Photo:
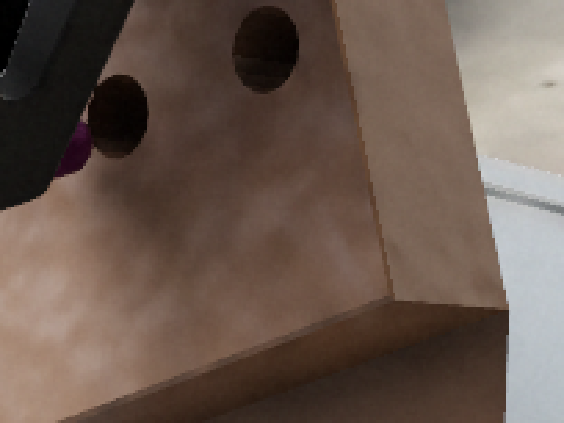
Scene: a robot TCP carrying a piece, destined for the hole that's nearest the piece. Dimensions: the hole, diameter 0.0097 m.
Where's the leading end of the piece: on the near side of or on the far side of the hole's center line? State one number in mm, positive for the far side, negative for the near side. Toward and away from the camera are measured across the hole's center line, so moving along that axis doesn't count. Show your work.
Leading end at (77, 140), hole at (117, 116)
Gap along the axis ≈ 2.9 mm
Pushed straight in, it lands at (95, 142)
Its miss has a component of 18.8 px to the far side
Scale that way ≈ 6.2 px/mm
Offset = 18.8 / 6.2 = 3.0 mm
Final answer: +3.0

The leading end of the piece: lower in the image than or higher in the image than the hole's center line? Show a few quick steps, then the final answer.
Leading end at (77, 140), hole at (117, 116)
Gap along the axis ≈ 2.9 mm
Pushed straight in, it lands at (95, 142)
Its miss has a component of 28.9 px toward the bottom of the picture
Scale that way ≈ 8.7 px/mm
Offset = 28.9 / 8.7 = 3.3 mm
Final answer: lower

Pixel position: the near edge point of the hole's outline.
(148, 119)

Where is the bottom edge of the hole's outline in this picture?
(112, 159)

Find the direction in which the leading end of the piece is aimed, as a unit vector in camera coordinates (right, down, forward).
[0.75, -0.13, 0.65]

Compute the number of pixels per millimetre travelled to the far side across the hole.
6.2

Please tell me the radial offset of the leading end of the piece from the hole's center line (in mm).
4.5 mm
